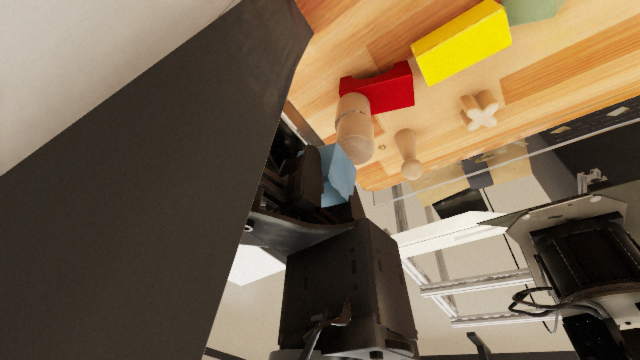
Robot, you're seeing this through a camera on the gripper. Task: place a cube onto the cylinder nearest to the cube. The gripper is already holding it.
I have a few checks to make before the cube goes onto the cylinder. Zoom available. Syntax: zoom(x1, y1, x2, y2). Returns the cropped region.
zoom(240, 70, 400, 230)
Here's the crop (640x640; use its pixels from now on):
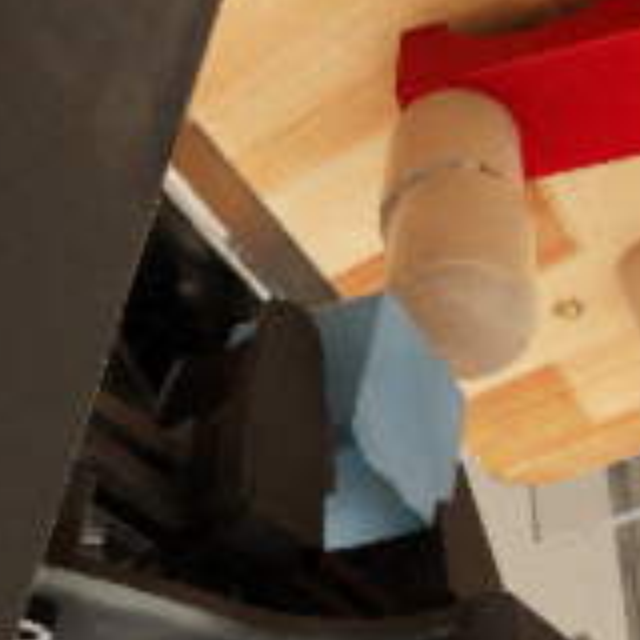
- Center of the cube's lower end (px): [353, 360]
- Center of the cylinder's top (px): [458, 326]
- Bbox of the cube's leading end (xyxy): [236, 282, 468, 423]
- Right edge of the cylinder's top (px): [537, 330]
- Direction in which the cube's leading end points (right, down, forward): [0.21, -0.81, 0.54]
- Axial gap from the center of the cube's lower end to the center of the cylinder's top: 16 mm
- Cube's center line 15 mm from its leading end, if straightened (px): [346, 421]
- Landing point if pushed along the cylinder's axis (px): [359, 303]
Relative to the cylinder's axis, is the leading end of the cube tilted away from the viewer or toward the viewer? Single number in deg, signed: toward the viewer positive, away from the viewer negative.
11
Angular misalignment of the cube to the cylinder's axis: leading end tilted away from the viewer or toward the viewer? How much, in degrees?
Toward, 11°
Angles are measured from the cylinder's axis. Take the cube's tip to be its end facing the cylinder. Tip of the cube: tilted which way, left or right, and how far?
7° to the right
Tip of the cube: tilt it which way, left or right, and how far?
7° to the left
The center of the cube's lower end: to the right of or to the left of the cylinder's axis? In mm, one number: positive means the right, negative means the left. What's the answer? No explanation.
-18
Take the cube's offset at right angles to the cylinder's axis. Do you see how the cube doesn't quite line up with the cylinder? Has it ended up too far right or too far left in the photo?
It's ended up too far left.
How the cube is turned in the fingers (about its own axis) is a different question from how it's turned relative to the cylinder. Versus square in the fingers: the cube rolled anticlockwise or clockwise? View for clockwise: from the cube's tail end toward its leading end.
Clockwise
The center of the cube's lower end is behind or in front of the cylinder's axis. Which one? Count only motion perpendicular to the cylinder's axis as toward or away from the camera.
In front
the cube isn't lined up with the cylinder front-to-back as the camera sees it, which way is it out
forward, toward the camera
